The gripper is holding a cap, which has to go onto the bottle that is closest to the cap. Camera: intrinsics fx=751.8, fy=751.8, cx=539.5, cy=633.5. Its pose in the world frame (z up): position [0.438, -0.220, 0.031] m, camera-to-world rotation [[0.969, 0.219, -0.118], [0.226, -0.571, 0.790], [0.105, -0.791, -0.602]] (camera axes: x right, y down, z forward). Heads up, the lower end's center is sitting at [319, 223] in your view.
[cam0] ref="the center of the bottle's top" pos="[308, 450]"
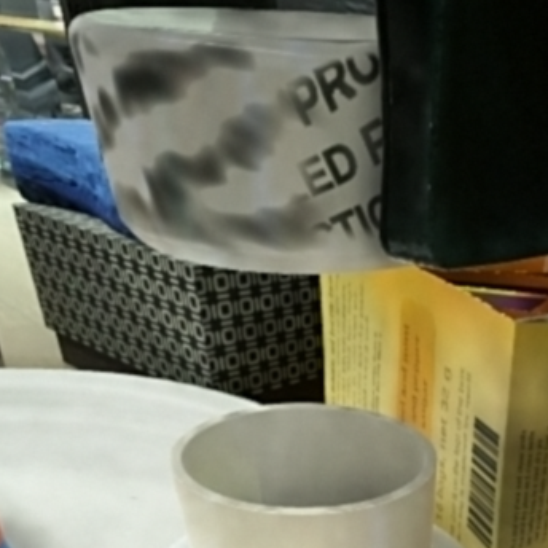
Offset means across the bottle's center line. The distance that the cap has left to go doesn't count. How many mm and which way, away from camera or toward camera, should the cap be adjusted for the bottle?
4.5 mm toward the camera.
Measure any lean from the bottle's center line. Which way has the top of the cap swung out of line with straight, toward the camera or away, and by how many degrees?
Toward the camera, 3.1°
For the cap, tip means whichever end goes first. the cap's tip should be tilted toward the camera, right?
yes
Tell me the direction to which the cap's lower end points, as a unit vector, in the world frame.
[0.04, 0.08, -1.00]
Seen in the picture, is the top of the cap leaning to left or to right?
left
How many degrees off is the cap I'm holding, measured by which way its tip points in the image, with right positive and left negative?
3.9°
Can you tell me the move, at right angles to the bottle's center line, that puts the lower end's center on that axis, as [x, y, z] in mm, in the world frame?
[-0.5, -5.4, 0.0]
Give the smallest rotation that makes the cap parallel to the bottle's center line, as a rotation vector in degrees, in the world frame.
[-5, 2, 0]
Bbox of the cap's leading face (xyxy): [125, 184, 495, 278]
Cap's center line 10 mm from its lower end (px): [304, 111]
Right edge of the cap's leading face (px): [494, 222]
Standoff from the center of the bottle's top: 24.1 mm
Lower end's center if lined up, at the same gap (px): [289, 229]
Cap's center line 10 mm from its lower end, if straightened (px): [312, 111]
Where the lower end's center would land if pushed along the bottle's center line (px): [332, 435]
